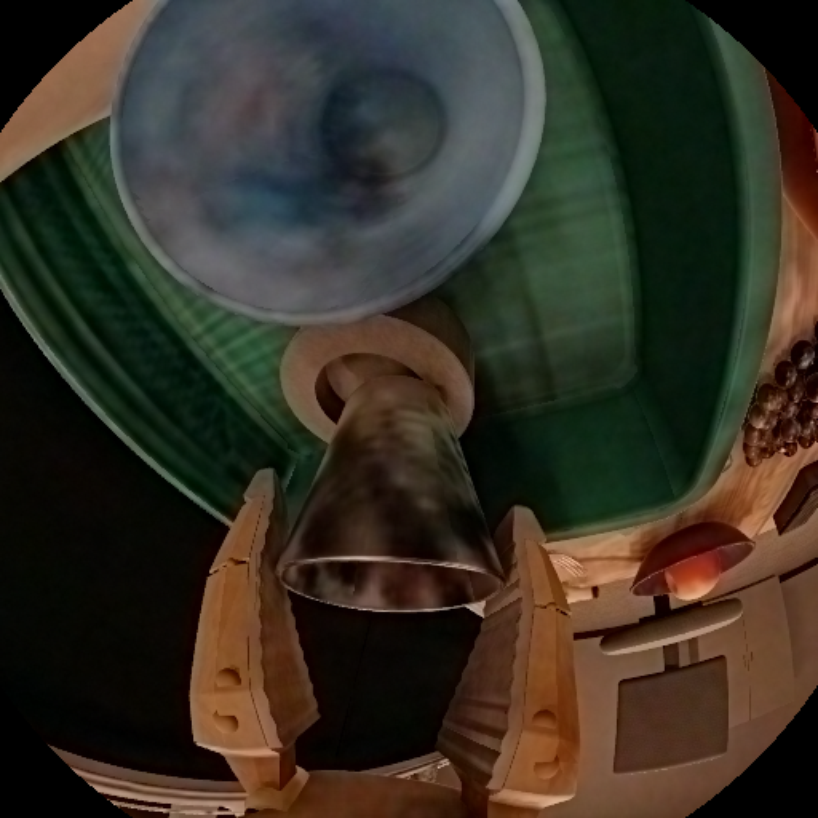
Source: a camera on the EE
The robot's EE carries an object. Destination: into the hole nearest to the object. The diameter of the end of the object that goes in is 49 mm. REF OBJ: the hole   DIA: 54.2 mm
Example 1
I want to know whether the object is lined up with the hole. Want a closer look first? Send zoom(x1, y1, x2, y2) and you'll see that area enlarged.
zoom(240, 310, 620, 690)
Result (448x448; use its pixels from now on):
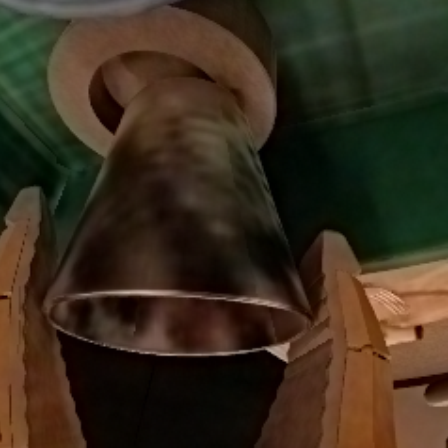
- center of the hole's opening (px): (156, 108)
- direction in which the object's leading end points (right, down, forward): [0.01, -0.72, 0.69]
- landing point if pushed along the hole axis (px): (187, 111)
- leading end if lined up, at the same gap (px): (153, 116)
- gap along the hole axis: 4.3 mm
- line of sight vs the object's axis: 46.8 deg
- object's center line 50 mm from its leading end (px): (179, 245)
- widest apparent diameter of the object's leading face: 119 px
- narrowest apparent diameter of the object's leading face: 81 px
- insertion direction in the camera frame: [0.14, -0.71, 0.69]

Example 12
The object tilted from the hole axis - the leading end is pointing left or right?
left

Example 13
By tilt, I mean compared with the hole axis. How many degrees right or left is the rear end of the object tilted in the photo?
7.4° right.
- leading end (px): (185, 120)
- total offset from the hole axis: 12.0 mm
